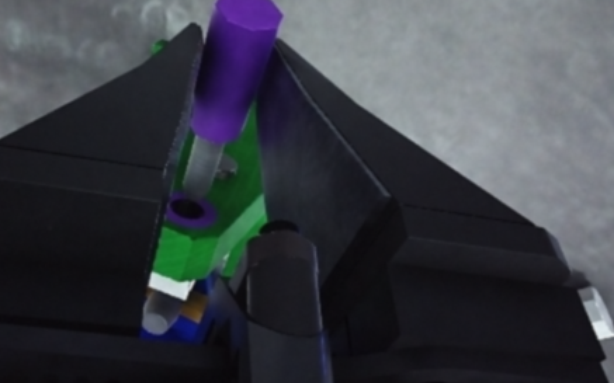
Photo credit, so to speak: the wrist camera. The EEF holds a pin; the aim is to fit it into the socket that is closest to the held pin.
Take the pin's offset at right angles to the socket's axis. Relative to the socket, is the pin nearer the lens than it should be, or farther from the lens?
Farther

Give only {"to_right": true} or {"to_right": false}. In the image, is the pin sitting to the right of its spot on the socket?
{"to_right": true}

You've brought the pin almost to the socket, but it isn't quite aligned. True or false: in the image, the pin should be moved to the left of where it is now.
True

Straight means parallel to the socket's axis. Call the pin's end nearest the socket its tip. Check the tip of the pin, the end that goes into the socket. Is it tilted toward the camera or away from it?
Away from it

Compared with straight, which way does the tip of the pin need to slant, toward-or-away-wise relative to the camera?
Toward the camera

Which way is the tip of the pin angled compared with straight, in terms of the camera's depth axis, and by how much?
Away from the camera, 20°
